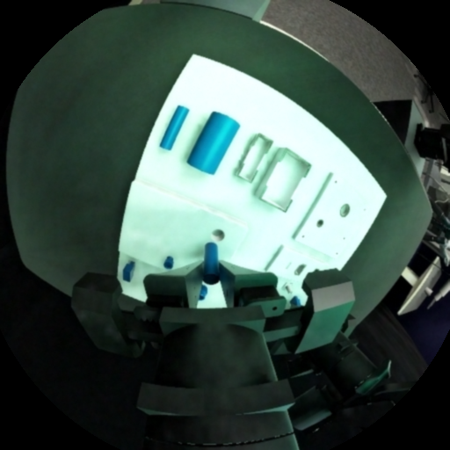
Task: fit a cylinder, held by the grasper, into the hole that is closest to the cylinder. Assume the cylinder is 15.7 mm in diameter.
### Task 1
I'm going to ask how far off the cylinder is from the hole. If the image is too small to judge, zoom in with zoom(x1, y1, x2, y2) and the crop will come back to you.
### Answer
zoom(160, 210, 260, 310)
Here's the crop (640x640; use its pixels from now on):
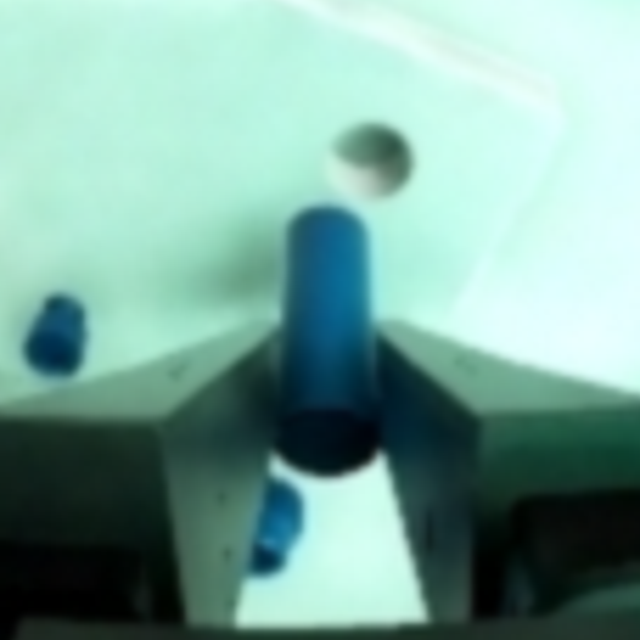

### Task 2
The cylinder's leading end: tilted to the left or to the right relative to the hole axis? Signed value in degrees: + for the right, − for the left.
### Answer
+1

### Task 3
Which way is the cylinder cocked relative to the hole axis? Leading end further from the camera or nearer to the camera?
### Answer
Nearer

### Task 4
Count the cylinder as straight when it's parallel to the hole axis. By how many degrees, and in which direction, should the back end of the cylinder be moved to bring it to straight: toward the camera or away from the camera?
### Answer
6°, toward the camera

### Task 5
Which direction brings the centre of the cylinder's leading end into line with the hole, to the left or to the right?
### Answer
Right

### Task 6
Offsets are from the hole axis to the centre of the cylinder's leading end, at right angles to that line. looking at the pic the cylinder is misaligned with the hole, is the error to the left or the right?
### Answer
to the left

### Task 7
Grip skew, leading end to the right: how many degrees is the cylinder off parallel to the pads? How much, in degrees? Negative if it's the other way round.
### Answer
0

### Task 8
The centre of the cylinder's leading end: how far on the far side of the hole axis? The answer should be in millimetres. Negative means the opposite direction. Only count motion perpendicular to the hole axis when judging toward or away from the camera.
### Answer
+5.5

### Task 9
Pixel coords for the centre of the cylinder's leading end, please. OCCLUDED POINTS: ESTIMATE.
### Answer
(326, 238)

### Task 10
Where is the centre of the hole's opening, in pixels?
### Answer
(369, 163)

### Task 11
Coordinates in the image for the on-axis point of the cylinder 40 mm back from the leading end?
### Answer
(326, 401)

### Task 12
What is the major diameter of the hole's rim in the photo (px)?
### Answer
88 px

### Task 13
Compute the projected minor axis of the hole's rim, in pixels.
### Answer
77 px

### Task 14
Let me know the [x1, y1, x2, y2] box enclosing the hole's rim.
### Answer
[325, 124, 412, 201]

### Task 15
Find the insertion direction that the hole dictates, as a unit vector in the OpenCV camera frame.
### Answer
[-0.08, -0.43, 0.90]

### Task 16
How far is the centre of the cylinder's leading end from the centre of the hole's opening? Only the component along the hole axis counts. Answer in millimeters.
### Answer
17.1 mm

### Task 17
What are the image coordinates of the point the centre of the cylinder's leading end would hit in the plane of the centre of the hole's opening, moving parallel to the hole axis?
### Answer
(325, 190)

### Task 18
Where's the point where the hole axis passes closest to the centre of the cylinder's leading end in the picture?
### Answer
(372, 209)
